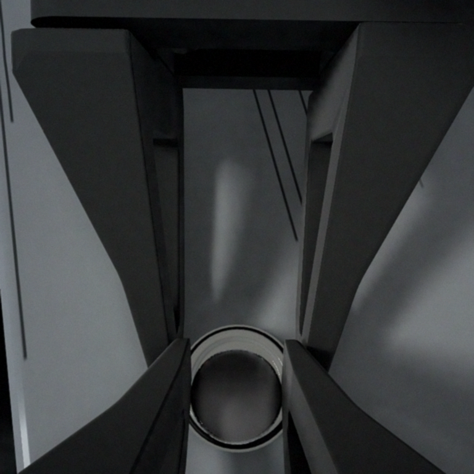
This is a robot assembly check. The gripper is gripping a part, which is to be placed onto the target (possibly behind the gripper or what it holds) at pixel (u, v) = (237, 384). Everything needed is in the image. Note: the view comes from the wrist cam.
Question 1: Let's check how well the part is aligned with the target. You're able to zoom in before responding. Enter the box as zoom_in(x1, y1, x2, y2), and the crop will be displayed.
zoom_in(80, 214, 340, 474)
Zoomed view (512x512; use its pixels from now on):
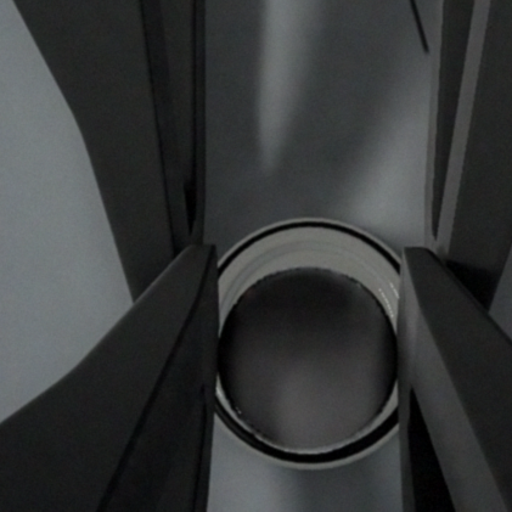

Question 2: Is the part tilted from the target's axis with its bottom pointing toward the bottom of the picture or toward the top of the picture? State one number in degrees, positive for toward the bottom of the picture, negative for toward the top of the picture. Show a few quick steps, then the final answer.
Bottom at (307, 358)
10 mm back along its center line: (308, 345)
If it were straight, that would be at (306, 354)
The difference has a component of 9.2 px toward the top of the picture
At about 10.08 px/mm, that's 9.2 / 10.08 = 0.9 mm
Its upper end leans asin(0.9 / 10) = 5° that way, so its bottom points toward the bottom of the picture
=> 5

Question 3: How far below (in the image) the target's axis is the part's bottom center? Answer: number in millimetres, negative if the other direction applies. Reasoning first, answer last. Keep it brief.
Bottom at (307, 358), target at (309, 334)
Gap along the axis ≈ 3.3 mm
Pushed straight on, it lands at (307, 360)
Its miss has a component of 25.1 px toward the bottom of the picture
Scale that way ≈ 9.0 px/mm
Offset = 25.1 / 9.0 = 2.8 mm
=> 2.8

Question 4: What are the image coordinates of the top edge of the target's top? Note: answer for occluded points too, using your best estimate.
(309, 225)

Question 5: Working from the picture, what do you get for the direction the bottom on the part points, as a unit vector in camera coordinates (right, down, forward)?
[-0.01, 0.41, 0.91]
